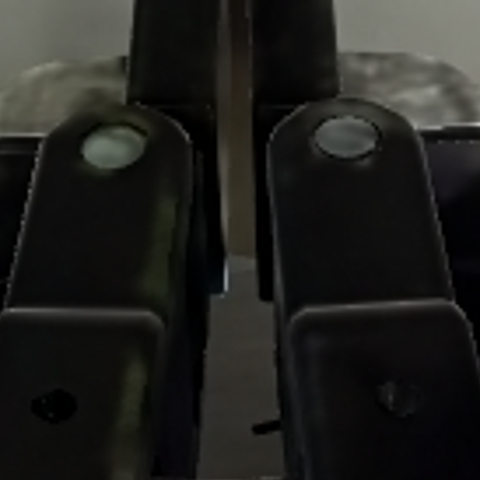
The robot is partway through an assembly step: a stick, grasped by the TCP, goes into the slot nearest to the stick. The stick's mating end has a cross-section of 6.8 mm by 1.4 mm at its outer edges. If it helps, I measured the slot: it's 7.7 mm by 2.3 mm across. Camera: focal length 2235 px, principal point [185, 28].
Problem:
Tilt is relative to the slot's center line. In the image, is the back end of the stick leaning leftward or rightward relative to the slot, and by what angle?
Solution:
Rightward, 8°
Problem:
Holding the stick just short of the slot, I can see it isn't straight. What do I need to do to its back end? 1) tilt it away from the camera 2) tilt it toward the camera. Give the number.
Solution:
1
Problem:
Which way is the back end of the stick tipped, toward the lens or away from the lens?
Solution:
Toward the lens
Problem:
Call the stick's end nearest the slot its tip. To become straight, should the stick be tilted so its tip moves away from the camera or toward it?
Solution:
It should be tilted so its tip moves toward the camera.
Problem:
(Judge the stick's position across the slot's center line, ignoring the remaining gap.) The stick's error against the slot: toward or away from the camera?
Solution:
Away
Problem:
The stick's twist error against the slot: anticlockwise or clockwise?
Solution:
The twist error is clockwise.
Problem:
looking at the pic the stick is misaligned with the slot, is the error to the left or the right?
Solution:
to the left
